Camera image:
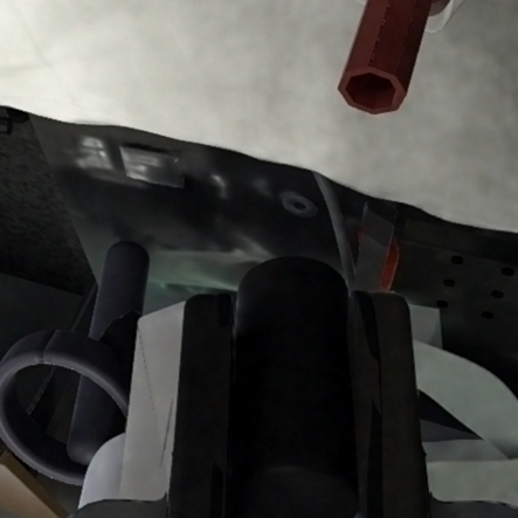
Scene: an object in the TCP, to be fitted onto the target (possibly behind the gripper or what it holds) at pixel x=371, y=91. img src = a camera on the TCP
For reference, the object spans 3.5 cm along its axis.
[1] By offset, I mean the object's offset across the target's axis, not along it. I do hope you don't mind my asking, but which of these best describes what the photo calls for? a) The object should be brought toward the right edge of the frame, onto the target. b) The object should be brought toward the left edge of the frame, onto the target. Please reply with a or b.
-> a

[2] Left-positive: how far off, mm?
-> 2.5 mm

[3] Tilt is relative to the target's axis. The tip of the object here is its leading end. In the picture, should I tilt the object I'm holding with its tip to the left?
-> No

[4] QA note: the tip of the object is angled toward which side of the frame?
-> Left

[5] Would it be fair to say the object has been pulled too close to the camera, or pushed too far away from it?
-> pulled

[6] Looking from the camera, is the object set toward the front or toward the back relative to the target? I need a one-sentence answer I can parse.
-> It is set toward the front.

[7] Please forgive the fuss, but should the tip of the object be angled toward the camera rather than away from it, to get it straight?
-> Yes

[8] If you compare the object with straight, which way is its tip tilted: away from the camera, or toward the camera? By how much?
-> Away from the camera, 18 degrees
